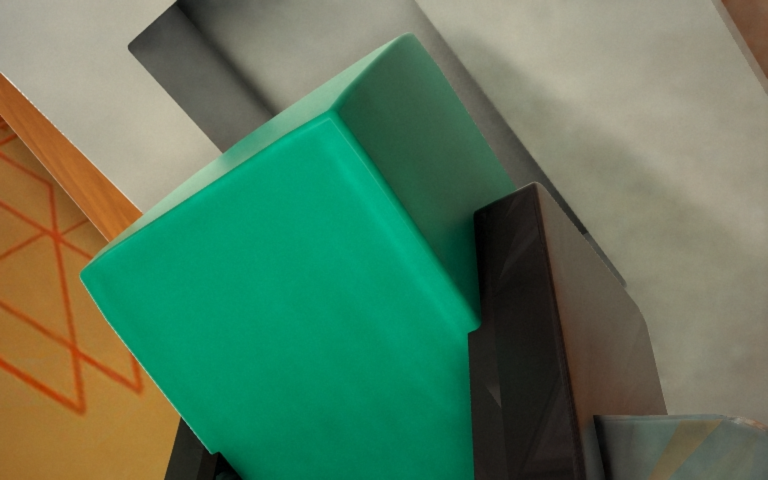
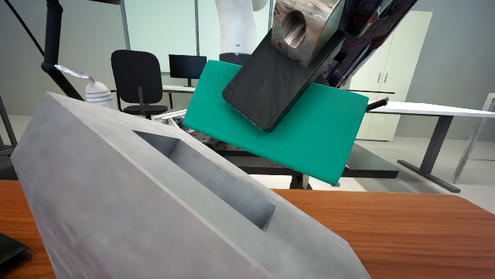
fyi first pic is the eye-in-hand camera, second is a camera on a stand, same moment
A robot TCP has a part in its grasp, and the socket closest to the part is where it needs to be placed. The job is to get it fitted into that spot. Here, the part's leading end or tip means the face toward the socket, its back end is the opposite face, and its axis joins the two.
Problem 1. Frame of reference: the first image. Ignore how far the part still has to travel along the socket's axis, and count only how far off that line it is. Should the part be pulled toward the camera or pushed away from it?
pulled

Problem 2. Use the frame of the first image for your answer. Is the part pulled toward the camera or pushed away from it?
pushed

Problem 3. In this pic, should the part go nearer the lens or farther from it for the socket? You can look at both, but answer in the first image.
Nearer

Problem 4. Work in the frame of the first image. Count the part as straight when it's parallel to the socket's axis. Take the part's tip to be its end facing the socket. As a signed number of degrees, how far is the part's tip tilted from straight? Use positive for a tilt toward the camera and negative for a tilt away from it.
-7.4°

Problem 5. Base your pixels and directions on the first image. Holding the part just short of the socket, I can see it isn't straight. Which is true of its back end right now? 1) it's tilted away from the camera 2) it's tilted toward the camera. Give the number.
2

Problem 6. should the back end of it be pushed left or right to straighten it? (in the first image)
right

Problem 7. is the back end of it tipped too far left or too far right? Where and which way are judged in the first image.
left

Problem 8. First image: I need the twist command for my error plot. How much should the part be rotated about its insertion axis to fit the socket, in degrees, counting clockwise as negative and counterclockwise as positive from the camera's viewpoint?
1.9°

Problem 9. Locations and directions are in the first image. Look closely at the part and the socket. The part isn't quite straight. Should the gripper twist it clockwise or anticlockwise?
anticlockwise

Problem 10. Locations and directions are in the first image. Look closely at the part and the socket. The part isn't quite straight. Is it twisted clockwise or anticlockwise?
clockwise

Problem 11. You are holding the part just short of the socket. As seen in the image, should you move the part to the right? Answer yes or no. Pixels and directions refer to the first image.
No

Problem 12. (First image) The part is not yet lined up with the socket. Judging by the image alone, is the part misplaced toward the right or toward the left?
Toward the right

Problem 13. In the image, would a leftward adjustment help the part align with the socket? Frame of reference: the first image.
Yes
